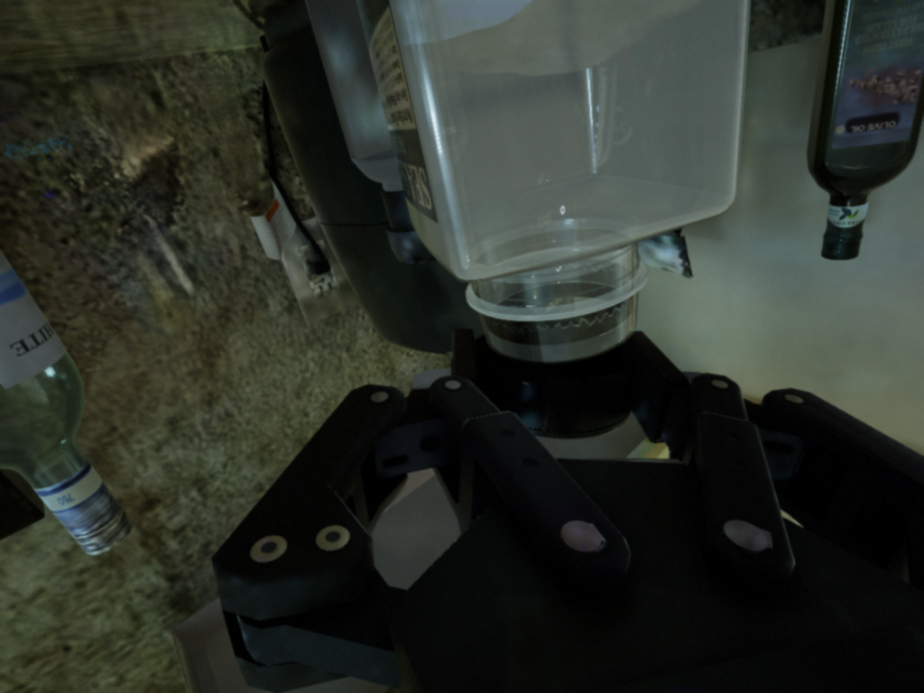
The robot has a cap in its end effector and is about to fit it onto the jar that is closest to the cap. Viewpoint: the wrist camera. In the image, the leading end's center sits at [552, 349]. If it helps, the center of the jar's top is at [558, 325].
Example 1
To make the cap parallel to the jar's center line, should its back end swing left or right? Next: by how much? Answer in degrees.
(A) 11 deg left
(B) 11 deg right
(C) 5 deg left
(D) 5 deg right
B

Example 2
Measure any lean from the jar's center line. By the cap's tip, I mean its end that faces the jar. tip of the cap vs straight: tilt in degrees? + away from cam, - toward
+10°

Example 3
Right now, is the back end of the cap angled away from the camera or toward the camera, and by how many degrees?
Toward the camera, 10 degrees

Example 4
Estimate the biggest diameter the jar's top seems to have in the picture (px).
152 px

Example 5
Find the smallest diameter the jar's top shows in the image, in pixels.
66 px

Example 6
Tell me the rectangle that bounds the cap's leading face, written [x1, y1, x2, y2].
[471, 326, 638, 380]

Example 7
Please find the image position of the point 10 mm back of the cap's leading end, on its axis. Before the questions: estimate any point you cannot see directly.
[550, 376]

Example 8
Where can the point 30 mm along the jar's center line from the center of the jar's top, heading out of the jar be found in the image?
[567, 400]

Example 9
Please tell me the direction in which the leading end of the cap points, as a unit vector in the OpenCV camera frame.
[0.02, -0.95, -0.32]

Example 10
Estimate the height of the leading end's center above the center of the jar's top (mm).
8.1 mm

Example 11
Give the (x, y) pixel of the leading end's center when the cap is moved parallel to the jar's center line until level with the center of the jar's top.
[549, 327]

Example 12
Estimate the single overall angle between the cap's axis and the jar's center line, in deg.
15 deg
